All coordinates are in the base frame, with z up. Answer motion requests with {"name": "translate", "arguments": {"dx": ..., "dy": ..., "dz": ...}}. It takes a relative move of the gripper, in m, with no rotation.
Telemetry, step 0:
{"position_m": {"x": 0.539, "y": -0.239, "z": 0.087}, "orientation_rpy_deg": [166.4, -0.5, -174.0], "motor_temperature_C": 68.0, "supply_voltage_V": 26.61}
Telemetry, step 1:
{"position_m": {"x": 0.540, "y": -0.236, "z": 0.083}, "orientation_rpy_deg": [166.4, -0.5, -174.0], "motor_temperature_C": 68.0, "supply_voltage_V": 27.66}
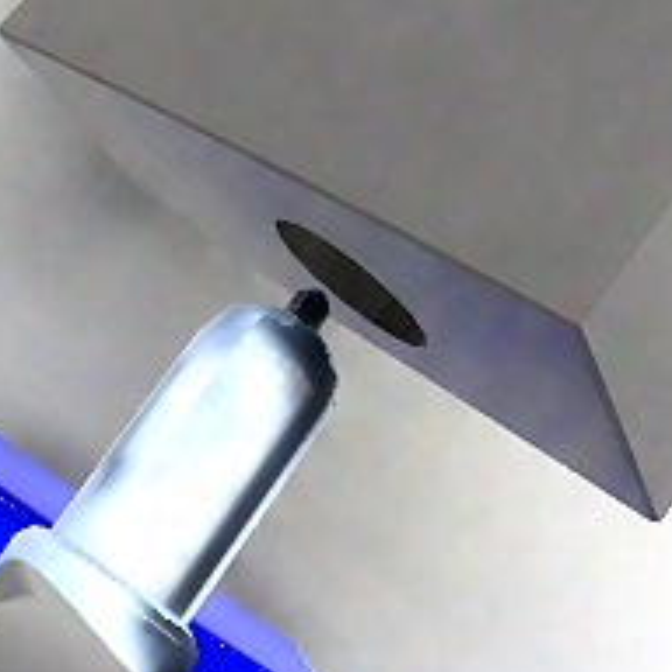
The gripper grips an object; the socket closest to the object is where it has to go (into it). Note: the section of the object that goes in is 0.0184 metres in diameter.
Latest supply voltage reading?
27.66 V
